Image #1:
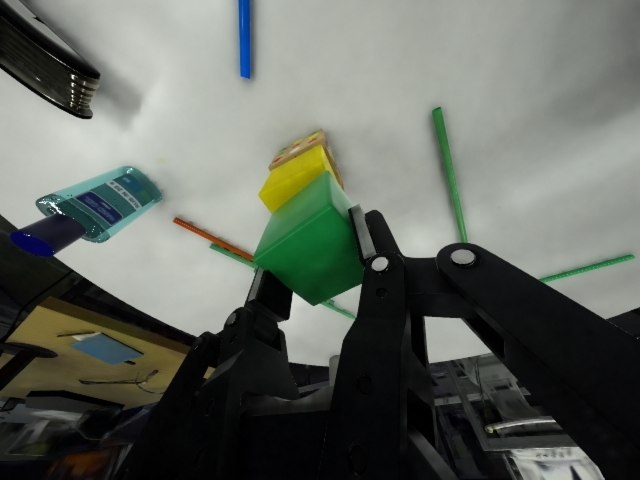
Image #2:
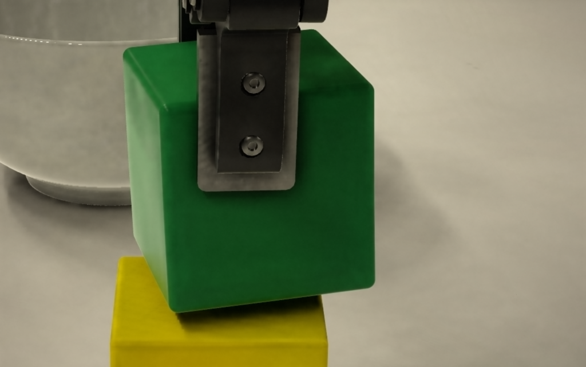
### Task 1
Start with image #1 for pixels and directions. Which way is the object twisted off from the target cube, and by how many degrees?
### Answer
Counterclockwise, 12°
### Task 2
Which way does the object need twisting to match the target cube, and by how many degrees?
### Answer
Clockwise, 12°
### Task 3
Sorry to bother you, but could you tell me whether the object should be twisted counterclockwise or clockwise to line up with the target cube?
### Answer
Clockwise
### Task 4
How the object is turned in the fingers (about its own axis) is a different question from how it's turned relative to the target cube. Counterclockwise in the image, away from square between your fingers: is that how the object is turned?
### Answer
Yes
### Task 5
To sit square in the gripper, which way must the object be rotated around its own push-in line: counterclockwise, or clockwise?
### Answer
It must be rotated clockwise, by 7 degrees.
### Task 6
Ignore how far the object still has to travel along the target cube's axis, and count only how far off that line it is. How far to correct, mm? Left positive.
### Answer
10.5 mm
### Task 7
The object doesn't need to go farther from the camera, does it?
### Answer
No, it doesn't.
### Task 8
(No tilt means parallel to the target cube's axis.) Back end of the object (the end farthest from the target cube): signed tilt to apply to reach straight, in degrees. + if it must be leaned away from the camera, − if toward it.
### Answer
3°
